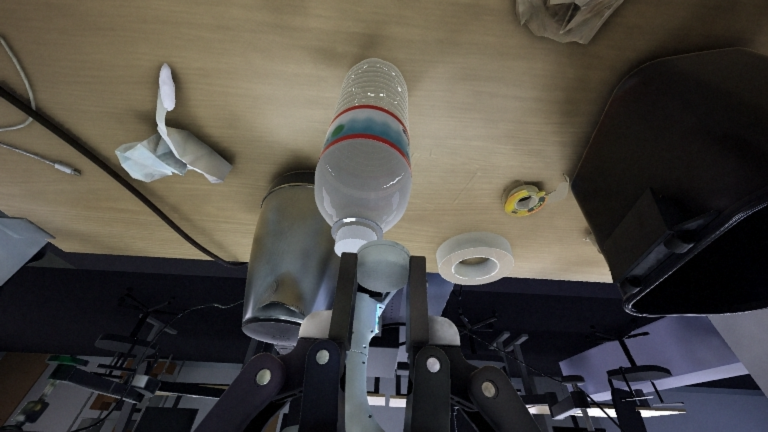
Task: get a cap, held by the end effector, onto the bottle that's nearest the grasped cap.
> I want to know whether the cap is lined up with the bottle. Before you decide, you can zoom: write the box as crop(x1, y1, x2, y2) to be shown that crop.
crop(300, 160, 480, 340)
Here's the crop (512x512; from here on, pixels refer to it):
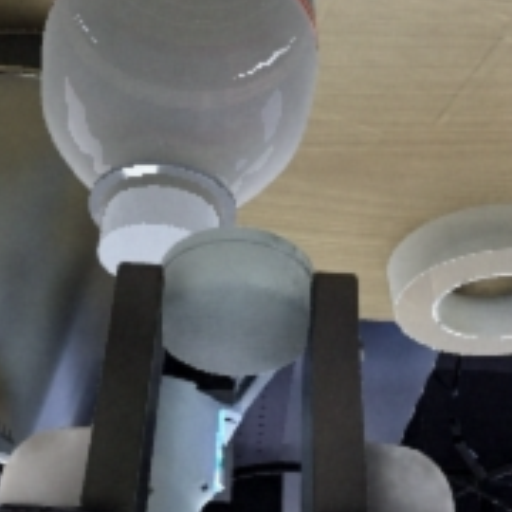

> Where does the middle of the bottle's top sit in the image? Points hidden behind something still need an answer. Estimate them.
(156, 258)

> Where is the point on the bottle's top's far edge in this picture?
(156, 289)

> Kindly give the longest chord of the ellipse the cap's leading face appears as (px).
158

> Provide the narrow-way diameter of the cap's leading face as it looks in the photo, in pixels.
102

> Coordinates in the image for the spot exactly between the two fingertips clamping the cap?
(236, 299)

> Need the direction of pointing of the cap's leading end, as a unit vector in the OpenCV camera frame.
[0.04, -0.66, 0.75]

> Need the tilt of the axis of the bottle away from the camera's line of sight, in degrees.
57

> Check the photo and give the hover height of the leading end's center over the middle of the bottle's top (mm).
6.7

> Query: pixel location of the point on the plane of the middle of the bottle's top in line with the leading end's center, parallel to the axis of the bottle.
(238, 248)

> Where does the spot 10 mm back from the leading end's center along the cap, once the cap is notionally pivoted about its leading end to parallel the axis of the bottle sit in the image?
(234, 330)

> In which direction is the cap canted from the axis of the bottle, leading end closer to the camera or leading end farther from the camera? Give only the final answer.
farther

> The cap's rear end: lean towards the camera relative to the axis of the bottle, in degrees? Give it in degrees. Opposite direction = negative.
8

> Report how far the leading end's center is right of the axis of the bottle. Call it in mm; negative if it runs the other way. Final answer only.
14.9

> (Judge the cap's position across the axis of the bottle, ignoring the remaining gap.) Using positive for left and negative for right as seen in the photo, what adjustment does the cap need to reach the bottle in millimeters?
+14.9 mm

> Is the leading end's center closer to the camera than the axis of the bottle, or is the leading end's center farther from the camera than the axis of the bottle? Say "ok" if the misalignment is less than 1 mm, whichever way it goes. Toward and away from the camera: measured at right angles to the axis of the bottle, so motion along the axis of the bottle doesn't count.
closer

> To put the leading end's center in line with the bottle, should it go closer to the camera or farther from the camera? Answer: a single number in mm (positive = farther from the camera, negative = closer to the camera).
5.6
